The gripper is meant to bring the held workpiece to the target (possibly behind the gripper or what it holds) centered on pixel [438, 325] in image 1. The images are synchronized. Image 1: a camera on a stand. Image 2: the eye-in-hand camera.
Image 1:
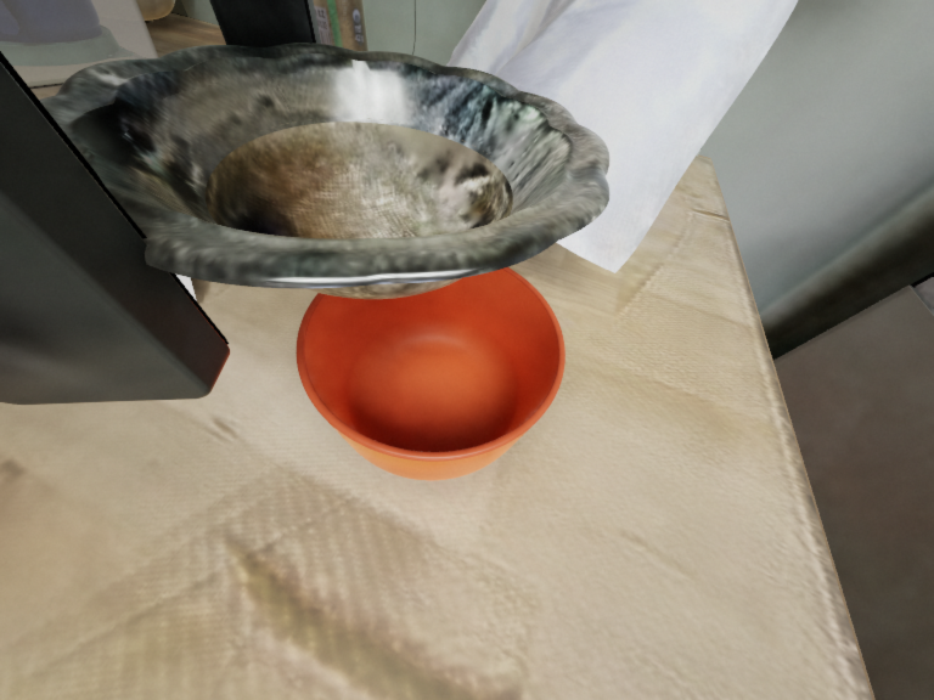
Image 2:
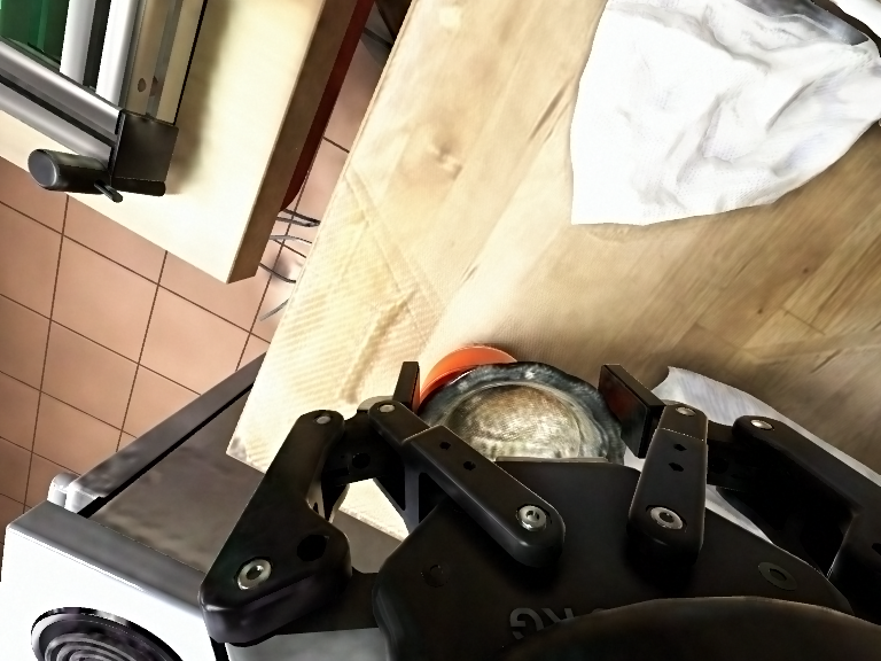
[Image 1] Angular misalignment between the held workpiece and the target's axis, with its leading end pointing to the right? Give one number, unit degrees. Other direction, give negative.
0

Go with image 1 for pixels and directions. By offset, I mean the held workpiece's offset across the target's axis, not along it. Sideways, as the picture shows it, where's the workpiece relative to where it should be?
Too far left

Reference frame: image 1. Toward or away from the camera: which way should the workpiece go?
Toward the camera
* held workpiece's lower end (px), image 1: (385,245)
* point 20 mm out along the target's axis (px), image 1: (441,270)
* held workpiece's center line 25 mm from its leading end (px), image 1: (370,130)
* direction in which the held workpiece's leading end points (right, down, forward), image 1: [-0.12, 0.58, 0.81]
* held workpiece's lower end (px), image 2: (506,424)
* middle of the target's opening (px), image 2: (478,427)
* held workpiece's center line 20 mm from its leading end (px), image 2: (510,450)
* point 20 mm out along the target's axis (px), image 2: (478,450)
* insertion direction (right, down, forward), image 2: [0.10, -0.32, 0.94]
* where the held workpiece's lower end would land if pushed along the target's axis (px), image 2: (504,406)
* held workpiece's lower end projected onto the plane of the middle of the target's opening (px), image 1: (391,292)

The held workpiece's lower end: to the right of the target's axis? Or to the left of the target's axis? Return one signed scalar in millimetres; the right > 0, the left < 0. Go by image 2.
14.9

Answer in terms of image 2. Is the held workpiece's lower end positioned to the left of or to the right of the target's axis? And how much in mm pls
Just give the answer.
right, 14.9 mm
